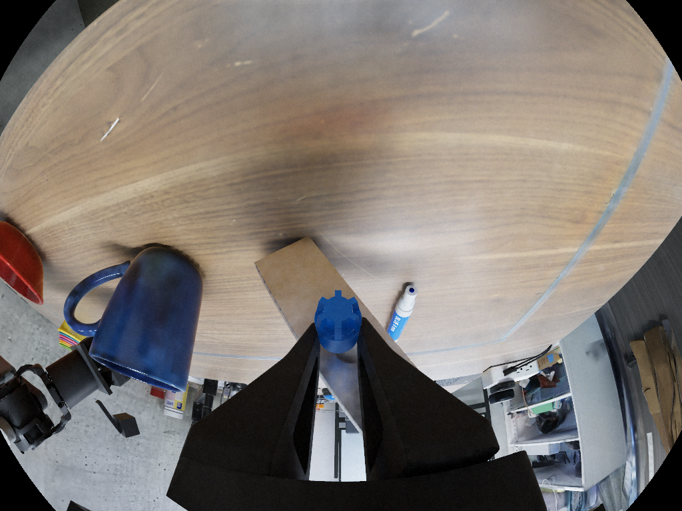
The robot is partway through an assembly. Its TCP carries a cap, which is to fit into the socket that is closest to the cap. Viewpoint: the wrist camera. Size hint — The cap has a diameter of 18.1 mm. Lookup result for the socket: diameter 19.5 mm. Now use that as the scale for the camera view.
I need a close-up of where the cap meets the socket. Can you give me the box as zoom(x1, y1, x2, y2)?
zoom(290, 310, 400, 420)
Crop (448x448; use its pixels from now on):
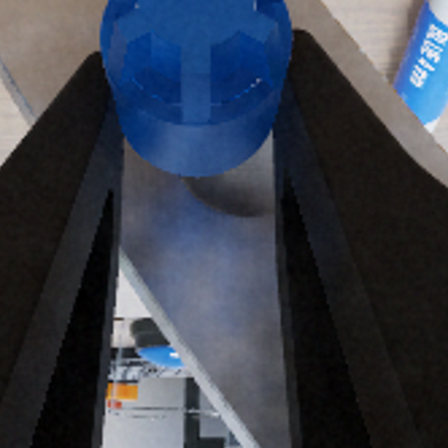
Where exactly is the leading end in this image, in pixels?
(196, 100)
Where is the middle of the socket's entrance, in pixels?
(248, 144)
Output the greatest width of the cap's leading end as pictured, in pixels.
162 px
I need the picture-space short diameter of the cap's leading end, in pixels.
151 px
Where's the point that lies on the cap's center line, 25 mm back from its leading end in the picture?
(196, 10)
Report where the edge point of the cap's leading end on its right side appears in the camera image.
(277, 102)
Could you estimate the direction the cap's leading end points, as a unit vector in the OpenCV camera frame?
[-0.01, 0.59, 0.81]
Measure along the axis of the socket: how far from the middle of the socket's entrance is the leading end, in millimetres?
19.8 mm
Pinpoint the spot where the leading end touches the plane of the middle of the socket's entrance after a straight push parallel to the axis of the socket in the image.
(198, 157)
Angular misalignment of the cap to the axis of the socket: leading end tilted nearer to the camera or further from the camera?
further
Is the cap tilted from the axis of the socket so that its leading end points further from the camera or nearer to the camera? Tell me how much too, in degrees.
further, 2.7°
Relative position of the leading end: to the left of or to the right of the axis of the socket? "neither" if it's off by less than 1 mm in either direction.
left
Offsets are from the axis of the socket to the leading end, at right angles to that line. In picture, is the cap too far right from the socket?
No
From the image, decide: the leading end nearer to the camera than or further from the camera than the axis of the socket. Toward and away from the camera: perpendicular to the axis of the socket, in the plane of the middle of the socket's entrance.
nearer
